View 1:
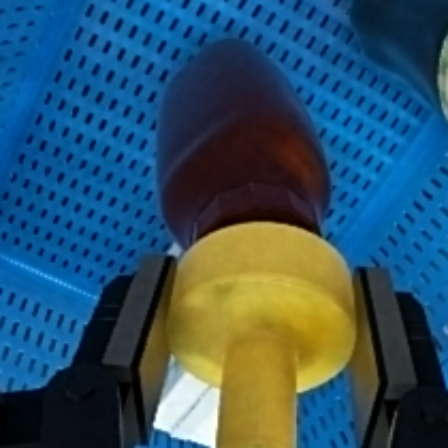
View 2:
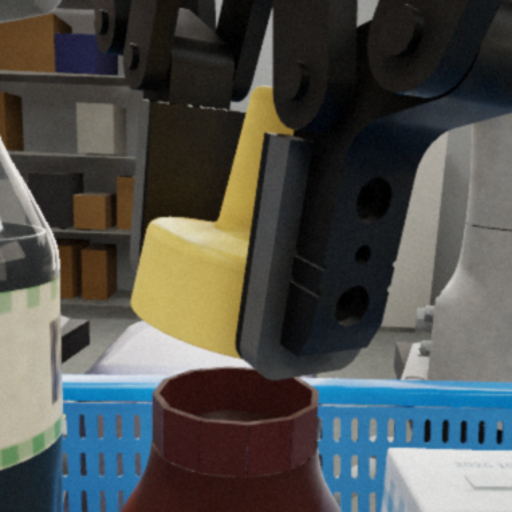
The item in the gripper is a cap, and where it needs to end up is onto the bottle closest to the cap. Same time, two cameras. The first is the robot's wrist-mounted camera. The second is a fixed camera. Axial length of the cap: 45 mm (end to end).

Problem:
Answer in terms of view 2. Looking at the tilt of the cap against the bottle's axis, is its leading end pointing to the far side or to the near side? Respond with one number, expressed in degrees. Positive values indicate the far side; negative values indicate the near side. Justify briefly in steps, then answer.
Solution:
If it were straight, the cap would be seen about 76° from end-on
It's seen about 75° from end-on
Its tail end leans 76 - 75 = 1° to the near side, so its leading end points to the far side
Answer: +1
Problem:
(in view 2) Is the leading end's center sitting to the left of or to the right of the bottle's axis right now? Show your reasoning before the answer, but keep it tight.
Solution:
Leading end at [231, 324], bottle at [236, 391]
Gap along the axis ≈ 14.9 mm
Pushed straight on, it lands at [229, 395]
Its miss has a component of 7.4 px left
Scale that way ≈ 4.86 px/mm
Offset = 7.4 / 4.86 = 1.5 mm
Answer: left
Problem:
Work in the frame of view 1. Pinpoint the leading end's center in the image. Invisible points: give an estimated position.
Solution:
[263, 289]
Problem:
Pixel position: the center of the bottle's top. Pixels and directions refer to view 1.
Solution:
[260, 262]
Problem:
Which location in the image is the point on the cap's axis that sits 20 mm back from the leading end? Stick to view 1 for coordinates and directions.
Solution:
[260, 359]
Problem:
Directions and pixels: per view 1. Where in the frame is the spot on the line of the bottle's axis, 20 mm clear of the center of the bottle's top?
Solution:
[270, 312]
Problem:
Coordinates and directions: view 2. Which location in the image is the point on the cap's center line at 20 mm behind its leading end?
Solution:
[257, 227]
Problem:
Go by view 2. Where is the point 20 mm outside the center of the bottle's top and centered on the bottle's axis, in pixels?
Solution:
[240, 297]
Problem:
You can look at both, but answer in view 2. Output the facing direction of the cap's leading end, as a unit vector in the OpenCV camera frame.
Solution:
[-0.26, 0.93, 0.25]
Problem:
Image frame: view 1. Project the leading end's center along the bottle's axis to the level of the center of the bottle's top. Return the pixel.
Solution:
[256, 254]
